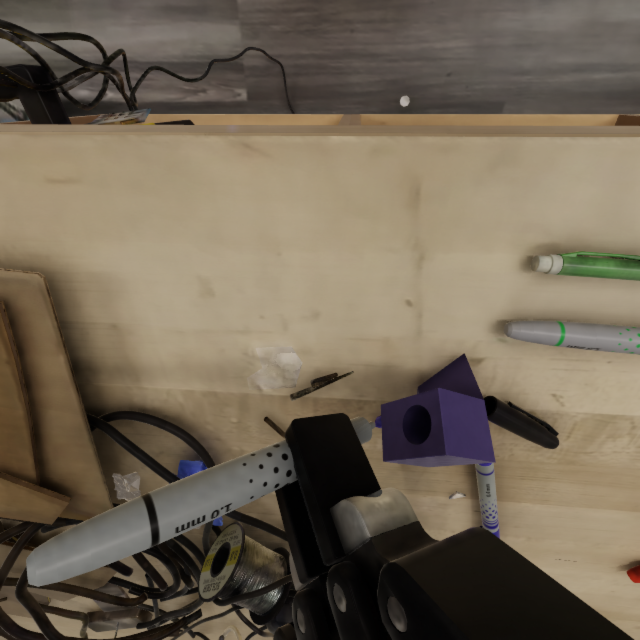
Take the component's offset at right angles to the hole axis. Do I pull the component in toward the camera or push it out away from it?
Pull it in toward the camera, 2.7 mm.

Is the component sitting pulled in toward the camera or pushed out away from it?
Pushed out away from the camera, 2.7 mm.

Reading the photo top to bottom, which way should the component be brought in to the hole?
Toward the top

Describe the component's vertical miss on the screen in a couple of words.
Too far down

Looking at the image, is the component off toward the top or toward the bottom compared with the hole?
It's off toward the bottom of the image.

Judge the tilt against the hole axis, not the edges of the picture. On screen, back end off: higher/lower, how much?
Lower, 22°

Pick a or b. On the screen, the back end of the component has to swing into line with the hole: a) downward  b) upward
b

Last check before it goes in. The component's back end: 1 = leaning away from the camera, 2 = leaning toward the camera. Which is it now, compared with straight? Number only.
2

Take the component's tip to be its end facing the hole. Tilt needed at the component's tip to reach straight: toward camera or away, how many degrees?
Toward, 9°
